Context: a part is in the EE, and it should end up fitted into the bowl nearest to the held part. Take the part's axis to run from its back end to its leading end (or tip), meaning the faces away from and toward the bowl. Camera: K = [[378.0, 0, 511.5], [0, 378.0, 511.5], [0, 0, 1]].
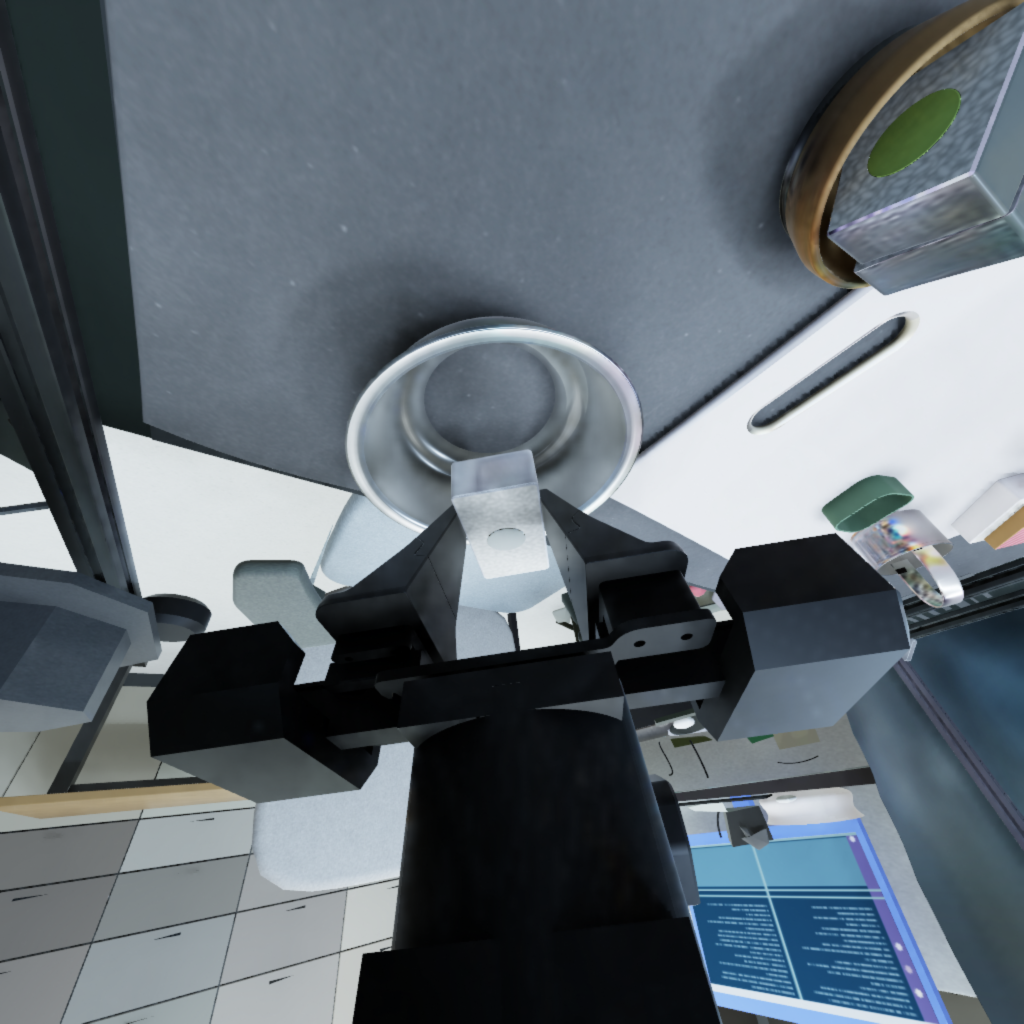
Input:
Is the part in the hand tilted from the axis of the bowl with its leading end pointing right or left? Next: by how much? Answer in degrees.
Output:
0 deg

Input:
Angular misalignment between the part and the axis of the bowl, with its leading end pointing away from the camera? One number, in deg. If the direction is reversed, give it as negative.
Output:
1

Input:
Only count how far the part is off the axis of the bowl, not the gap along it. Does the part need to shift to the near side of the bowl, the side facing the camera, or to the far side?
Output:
near

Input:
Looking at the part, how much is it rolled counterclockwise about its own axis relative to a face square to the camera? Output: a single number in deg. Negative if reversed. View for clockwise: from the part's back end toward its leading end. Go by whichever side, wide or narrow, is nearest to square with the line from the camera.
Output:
5
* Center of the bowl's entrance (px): (497, 465)
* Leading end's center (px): (503, 505)
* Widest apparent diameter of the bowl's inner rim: 274 px
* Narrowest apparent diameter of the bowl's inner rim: 198 px
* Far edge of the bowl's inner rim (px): (506, 538)
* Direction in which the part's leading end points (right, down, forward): [-0.10, -0.78, 0.62]
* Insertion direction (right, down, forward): [-0.11, -0.78, 0.61]
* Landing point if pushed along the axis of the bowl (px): (503, 502)
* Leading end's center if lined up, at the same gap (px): (498, 468)
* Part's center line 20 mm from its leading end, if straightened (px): (507, 537)
